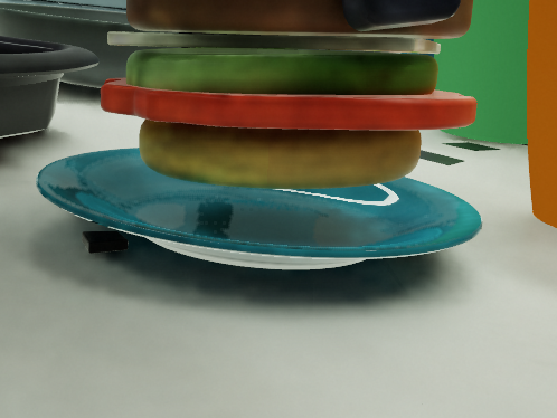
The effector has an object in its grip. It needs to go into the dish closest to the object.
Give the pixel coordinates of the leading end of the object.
(280, 170)

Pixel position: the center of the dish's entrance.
(262, 187)

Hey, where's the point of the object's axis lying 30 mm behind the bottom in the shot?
(283, 31)

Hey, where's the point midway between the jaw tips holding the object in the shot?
(308, 83)

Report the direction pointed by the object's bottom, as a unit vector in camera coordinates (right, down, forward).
[-0.03, 0.96, 0.27]

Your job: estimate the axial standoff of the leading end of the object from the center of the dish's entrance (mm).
4.8 mm

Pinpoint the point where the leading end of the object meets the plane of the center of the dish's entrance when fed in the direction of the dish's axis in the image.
(278, 190)

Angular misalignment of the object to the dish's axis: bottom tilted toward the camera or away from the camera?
toward

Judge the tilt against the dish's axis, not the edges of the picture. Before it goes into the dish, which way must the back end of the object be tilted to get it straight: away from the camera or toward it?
The back end must be tilted 2° toward the camera.

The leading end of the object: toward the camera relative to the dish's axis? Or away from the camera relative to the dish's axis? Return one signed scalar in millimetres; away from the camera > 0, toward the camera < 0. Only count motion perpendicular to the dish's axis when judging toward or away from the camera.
-2.2

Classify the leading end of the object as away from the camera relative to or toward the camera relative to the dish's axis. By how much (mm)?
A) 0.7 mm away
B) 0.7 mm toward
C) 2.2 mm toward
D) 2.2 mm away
C
